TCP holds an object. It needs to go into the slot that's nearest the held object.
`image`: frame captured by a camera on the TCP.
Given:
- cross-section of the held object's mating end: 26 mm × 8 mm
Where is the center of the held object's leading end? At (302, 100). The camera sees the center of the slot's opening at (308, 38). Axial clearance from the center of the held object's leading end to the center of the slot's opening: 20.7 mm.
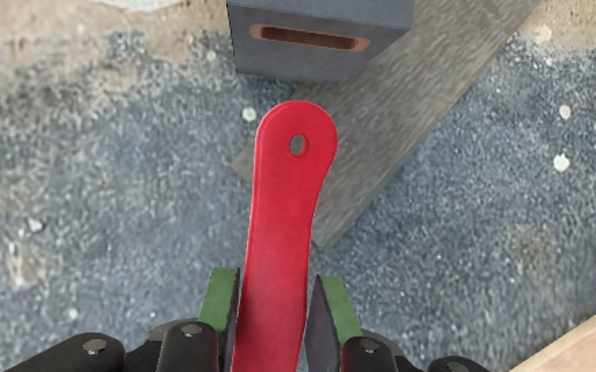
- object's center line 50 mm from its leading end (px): (281, 254)
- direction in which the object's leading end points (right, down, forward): [0.14, -0.99, -0.06]
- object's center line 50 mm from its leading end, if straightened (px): (286, 260)
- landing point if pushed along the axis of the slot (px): (309, 36)
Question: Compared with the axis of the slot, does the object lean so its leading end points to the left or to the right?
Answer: right
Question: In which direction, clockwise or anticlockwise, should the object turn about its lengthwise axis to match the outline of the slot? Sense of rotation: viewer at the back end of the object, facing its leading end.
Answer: anticlockwise
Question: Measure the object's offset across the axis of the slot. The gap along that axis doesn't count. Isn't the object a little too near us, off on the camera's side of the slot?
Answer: Yes
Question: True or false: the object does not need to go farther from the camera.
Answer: False
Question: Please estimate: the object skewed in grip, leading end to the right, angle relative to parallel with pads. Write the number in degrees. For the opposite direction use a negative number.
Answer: 1
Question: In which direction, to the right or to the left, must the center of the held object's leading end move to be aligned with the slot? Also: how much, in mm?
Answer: left, 0.2 mm
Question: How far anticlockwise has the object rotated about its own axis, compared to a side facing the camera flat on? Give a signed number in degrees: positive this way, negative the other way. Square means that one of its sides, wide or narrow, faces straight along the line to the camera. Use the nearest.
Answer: -11
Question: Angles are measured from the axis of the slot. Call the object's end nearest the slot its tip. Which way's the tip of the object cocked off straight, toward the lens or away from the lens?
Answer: Toward
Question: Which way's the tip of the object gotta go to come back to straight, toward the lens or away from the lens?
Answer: Away
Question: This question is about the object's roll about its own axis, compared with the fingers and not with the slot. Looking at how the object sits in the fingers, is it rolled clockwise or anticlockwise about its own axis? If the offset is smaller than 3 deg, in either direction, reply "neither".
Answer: clockwise
